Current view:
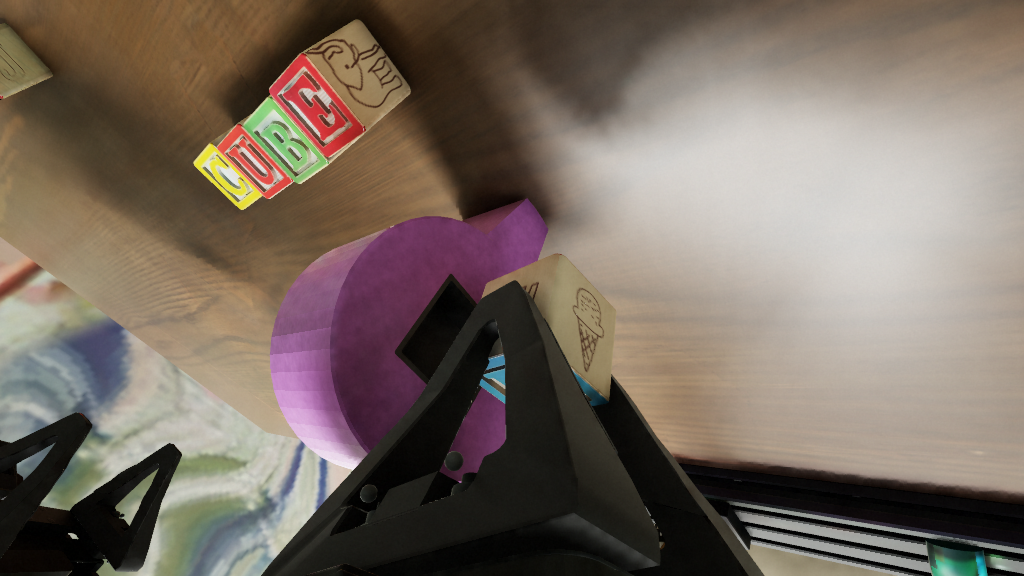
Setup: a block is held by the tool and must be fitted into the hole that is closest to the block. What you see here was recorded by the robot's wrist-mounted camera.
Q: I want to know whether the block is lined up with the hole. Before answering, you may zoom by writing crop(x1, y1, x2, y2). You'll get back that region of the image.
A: crop(390, 200, 710, 520)
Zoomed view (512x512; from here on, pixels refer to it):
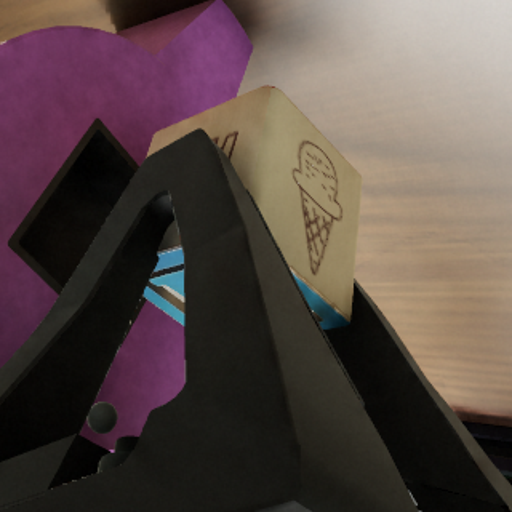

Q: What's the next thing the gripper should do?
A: Swing the block's rear end 10 deg toward the bottom of the picture and 3 deg nearer to the camera, pivoting on its leading end. Turn it 8 deg clockwise, as seen from its rear end. Shift the block 2.8 mm toward the top of the picture. Then slide it straight in.

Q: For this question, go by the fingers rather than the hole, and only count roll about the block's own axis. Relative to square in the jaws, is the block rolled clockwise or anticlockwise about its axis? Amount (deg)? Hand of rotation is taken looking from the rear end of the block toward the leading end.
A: 0 deg

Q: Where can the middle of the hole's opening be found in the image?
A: (107, 232)

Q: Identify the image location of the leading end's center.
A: (182, 241)

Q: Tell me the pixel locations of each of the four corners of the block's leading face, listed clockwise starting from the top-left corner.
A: (148, 134), (243, 218), (216, 351), (104, 270)

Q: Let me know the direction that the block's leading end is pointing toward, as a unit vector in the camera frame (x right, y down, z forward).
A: [-0.74, 0.30, 0.60]

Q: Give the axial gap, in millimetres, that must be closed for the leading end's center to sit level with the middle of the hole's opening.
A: 21.5 mm
